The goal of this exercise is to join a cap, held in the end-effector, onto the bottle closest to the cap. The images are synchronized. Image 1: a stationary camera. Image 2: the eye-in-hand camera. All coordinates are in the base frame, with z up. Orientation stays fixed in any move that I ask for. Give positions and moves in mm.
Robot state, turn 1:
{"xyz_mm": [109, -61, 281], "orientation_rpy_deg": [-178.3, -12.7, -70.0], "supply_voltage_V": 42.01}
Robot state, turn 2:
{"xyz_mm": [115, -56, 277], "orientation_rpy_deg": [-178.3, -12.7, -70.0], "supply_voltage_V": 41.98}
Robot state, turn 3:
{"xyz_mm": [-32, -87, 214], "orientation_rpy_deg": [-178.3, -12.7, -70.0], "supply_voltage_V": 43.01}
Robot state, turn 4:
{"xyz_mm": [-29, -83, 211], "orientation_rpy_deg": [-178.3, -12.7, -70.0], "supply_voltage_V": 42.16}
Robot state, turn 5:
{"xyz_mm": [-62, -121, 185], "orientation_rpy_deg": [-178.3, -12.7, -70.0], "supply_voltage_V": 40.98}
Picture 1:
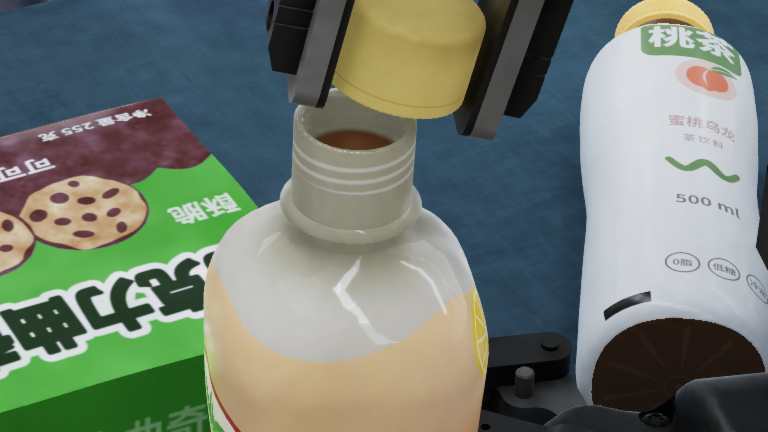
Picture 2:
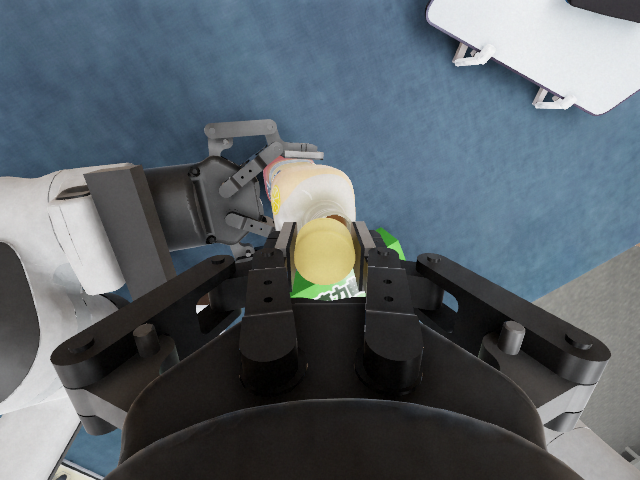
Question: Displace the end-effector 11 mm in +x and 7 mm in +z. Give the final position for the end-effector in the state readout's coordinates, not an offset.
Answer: [-51, -121, 192]
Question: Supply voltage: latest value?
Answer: 40.98 V
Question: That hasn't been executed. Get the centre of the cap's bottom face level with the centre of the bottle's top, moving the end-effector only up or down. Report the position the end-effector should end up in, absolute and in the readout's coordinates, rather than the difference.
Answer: [-62, -121, 177]
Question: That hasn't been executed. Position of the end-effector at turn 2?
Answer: [115, -56, 277]
